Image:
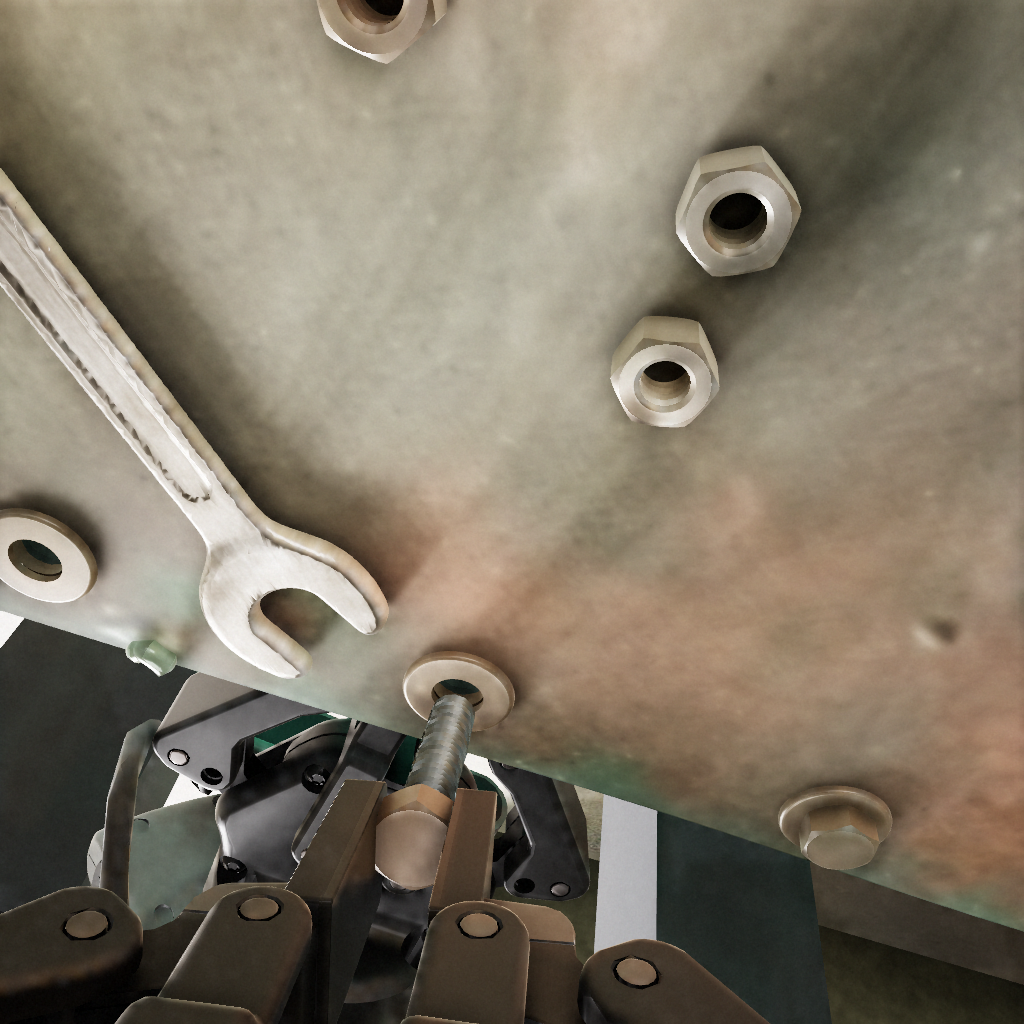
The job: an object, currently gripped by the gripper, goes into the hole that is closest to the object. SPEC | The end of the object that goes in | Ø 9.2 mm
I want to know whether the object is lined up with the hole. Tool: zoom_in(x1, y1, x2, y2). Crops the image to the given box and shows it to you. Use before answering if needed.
zoom_in(320, 630, 580, 890)
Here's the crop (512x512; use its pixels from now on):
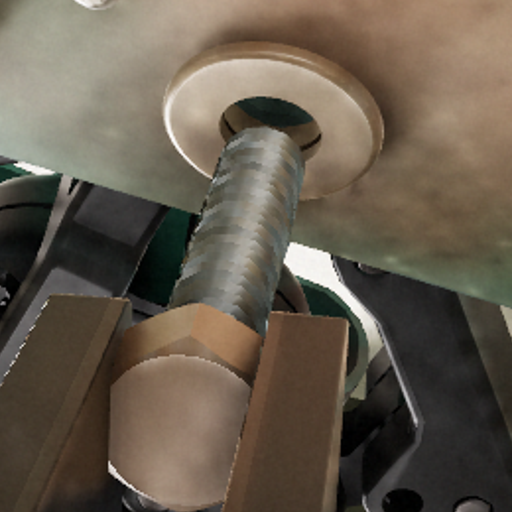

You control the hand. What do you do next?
Tilt the object's tail end 22 deg farther from the camera, pivoting on its leading end. Shift the object 0.07 cm farther from the camera. Then slide it straight in.

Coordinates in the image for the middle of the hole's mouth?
(270, 130)

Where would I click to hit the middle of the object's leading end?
(263, 163)

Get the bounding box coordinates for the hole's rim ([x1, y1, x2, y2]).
[219, 94, 322, 166]

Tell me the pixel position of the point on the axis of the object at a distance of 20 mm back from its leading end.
(233, 261)

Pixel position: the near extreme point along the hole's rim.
(279, 96)

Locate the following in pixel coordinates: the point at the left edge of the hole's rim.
(219, 119)

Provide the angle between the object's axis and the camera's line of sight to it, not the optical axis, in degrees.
28

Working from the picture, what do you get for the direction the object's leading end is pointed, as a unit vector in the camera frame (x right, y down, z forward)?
[0.08, -0.26, 0.96]

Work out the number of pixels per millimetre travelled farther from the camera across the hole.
6.2

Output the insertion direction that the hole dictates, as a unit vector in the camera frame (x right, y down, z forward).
[0.13, -0.60, 0.79]

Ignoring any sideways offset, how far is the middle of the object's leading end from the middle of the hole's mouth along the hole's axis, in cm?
0.51 cm

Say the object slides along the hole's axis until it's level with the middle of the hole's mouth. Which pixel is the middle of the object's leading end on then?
(271, 126)
